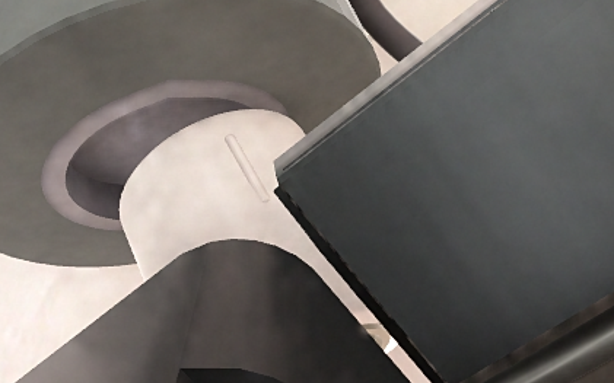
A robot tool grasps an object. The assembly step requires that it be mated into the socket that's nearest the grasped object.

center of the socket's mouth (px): [171, 167]
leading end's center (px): [214, 183]
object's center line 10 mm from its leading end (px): [234, 219]
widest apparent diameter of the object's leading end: 203 px
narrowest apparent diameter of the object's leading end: 115 px
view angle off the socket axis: 58 deg
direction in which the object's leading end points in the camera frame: [-0.39, -0.76, 0.53]
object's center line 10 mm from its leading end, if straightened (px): [228, 224]
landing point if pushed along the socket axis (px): [207, 160]
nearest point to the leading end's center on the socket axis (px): [178, 189]
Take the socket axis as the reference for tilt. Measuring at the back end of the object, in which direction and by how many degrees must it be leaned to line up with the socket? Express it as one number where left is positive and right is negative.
+8°
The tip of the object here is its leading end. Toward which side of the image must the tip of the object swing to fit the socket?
Right
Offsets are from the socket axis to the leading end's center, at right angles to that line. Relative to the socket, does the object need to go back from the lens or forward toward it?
Forward toward the lens, 1.8 mm.
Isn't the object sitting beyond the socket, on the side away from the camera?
Yes
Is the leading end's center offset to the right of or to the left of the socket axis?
right
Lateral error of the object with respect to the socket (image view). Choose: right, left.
Right
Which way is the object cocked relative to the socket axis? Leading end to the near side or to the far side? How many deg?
6 deg to the far side
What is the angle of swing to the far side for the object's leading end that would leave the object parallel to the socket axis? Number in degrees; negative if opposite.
-6
